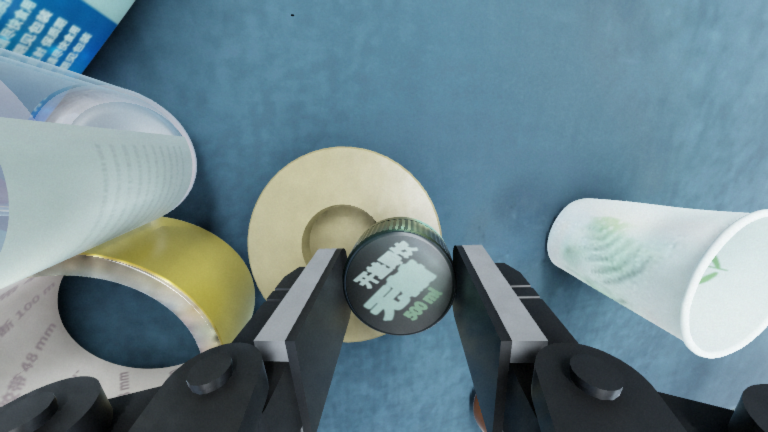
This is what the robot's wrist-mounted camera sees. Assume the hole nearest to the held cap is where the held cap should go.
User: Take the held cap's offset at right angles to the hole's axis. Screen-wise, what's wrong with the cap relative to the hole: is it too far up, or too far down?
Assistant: It's too far down on the screen.
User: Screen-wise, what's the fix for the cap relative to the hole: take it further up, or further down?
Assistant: Take it further up on the screen.
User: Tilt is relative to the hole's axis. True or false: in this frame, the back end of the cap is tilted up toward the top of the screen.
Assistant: False
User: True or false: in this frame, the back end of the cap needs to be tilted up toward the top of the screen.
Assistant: True
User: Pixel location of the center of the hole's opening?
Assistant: (342, 246)
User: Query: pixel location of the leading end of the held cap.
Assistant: (400, 263)
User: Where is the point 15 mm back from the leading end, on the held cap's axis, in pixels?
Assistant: (400, 285)
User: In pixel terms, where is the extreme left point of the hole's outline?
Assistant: (301, 245)
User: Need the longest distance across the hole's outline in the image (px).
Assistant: 84 px
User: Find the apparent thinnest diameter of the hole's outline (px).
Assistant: 82 px
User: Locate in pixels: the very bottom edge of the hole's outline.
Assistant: (342, 287)
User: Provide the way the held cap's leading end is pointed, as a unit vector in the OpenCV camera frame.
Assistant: [0.07, -0.21, 0.98]
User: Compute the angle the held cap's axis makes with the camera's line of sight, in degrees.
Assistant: 22 degrees
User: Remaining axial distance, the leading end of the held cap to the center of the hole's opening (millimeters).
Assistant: Unclear from nearly end-on: roughly 17 to 29 mm. A side view would help.
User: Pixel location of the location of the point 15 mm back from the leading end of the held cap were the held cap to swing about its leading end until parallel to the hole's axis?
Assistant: (400, 276)
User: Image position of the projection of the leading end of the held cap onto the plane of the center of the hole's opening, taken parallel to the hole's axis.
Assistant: (400, 253)
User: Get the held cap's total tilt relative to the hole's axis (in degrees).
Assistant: 10 degrees
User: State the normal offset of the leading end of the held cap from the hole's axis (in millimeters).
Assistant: 22.6 mm
